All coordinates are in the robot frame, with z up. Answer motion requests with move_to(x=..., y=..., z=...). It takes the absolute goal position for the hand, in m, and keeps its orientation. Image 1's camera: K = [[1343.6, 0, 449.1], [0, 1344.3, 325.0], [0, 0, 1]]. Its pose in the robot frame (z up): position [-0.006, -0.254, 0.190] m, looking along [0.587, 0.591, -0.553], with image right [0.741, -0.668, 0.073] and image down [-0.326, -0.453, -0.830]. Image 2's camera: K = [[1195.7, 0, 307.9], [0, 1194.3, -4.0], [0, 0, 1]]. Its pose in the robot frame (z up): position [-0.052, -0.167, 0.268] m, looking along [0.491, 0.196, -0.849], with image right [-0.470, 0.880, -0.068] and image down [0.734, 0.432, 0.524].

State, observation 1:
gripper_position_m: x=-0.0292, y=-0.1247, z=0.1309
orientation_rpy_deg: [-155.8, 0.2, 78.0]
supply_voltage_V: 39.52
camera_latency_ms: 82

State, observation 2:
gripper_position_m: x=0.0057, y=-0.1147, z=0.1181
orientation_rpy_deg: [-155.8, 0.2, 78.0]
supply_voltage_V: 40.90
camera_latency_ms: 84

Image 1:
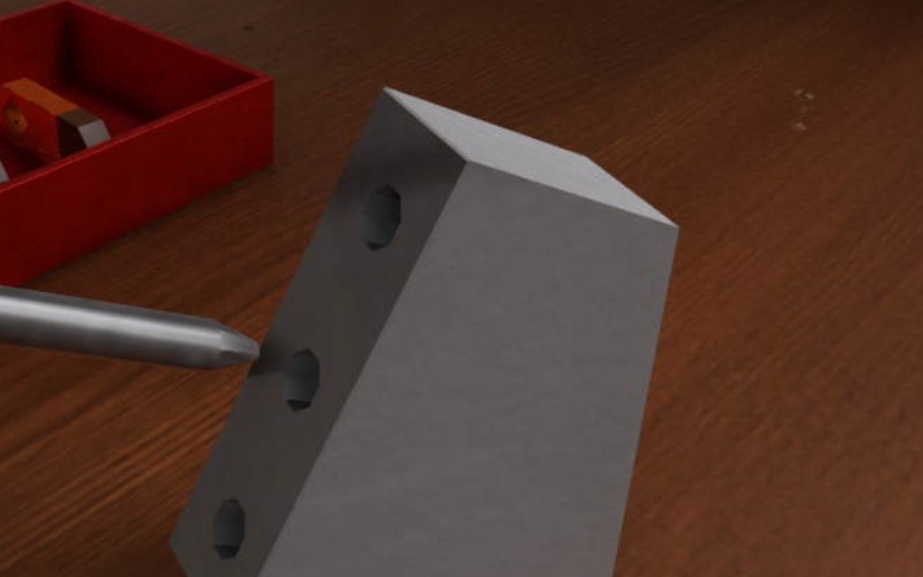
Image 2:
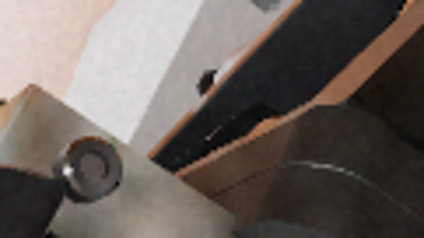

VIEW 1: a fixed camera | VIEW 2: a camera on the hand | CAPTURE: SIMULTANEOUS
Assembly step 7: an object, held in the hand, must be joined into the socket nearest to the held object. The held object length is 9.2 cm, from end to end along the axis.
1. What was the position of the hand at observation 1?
x=-0.0292, y=-0.1247, z=0.1309
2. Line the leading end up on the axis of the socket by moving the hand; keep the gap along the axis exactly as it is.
move_to(x=0.0044, y=-0.1092, z=0.1129)
